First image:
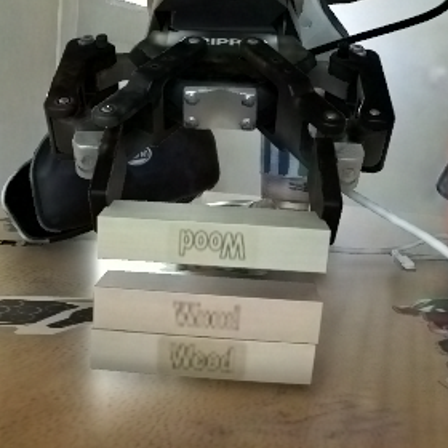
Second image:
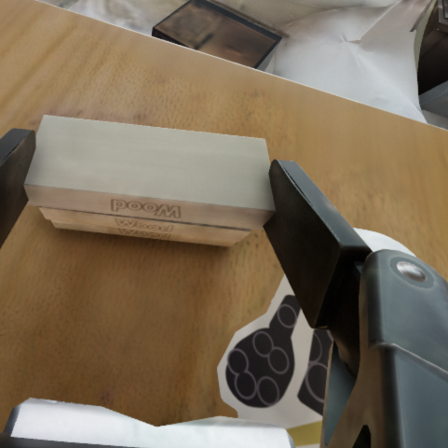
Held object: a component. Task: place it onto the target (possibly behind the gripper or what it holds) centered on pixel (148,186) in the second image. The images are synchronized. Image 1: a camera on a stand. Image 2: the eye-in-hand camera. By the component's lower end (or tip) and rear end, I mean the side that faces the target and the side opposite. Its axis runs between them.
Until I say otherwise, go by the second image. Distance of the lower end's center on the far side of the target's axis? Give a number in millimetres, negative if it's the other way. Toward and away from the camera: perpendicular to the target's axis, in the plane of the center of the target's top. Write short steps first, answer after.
The second image: lower end at [148, 181], target at [148, 186]
The first image: lower end at [212, 254], target at [209, 284]
Let g be the gap along the axis, d the offset away from the second image's camera, and s the offset to the right in the second image
s ≈ -0.2 mm
In the second image it looks 1.6 mm out along the axis: 0.37 g + 0.93 d = 1.6
In the first image it looks 10.3 mm out along the axis: 0.97 g - 0.26 d + 0.03 s = 10.3
Solving: g = 10.0 mm, d = -2.3 mm
So: -2.3
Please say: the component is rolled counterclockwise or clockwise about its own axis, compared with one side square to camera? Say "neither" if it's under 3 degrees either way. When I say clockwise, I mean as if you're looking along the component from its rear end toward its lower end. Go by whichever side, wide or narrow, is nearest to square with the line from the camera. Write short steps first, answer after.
Across its lower end, its midline runs from [39, 169] to [257, 192]
Square to the camera, that would run from [41, 162] to [257, 200]
So it's rolled about 4° counterclockwise
So: counterclockwise
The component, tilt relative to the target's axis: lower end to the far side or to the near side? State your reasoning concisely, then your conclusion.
If it were straight, the component would be seen about 23° from end-on
It's seen about 27° from end-on
Its rear end leans 27 - 23 = 4° to the far side, so its lower end points to the near side
So: near side
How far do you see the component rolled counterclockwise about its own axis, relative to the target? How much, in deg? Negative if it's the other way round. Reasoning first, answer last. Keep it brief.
Across its lower end, its midline runs from [39, 169] to [257, 192]
Matched to the target, that would run from [39, 168] to [257, 194]
So it's rolled about 1° counterclockwise
So: 1
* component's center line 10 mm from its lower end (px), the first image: [214, 226]
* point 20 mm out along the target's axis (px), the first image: [213, 226]
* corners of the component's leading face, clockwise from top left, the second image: [49, 138], [251, 160], [262, 230], [27, 205]
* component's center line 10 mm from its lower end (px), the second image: [150, 166]
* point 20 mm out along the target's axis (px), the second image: [152, 162]
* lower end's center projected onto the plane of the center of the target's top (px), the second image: [146, 192]
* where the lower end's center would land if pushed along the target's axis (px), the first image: [210, 283]
